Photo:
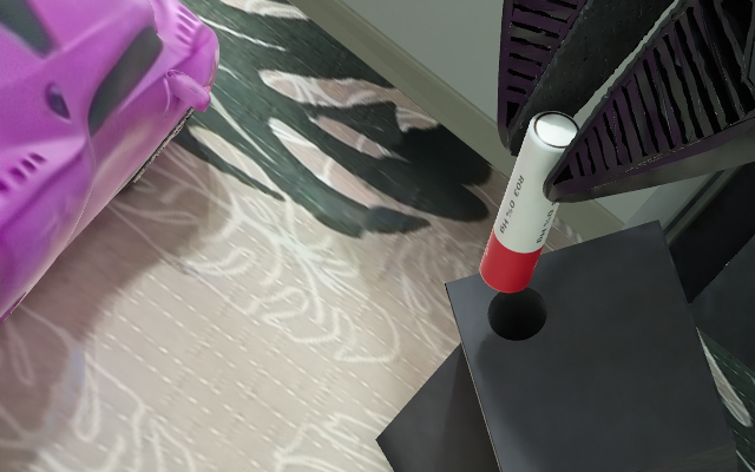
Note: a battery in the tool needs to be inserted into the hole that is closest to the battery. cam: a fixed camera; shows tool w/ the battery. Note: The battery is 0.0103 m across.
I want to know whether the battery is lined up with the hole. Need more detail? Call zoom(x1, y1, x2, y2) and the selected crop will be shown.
zoom(390, 160, 630, 400)
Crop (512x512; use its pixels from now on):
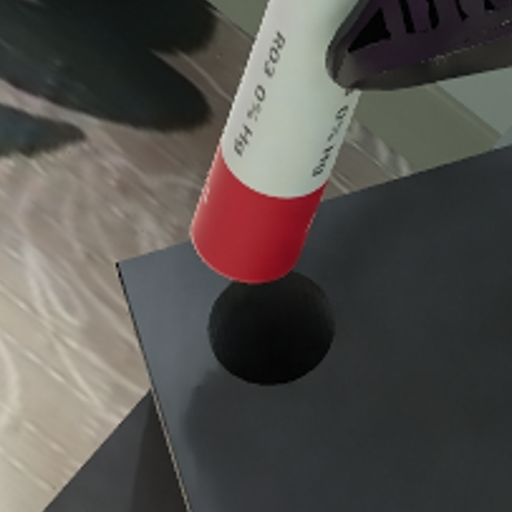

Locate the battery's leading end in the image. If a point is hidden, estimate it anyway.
(241, 249)

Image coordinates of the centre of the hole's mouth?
(271, 326)

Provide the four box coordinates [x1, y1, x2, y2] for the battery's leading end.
[188, 206, 295, 292]

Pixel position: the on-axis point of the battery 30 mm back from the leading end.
(317, 40)

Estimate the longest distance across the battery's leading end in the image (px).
110 px

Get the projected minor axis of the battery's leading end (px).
83 px

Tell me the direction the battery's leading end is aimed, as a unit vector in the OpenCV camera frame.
[-0.19, 0.62, 0.76]

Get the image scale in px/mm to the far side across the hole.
9.7

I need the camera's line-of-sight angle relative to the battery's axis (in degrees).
40.6 degrees

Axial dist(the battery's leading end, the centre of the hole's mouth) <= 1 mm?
no

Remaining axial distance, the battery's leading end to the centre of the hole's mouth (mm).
15 mm

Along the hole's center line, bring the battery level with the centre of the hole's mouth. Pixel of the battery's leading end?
(257, 314)

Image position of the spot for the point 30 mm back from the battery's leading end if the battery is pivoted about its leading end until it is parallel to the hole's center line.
(207, 106)

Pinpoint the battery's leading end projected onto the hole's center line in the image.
(255, 261)

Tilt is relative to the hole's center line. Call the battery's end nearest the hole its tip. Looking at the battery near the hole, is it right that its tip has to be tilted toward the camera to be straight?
No

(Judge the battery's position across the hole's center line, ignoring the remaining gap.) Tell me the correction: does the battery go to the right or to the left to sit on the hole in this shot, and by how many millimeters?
To the right, 1 millimeter

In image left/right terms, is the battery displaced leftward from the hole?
Yes

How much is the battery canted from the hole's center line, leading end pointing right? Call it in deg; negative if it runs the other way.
-21.0

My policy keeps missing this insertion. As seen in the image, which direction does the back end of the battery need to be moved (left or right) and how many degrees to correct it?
Left, 21.0 degrees

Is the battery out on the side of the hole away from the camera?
Yes

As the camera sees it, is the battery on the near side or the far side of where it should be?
the far side
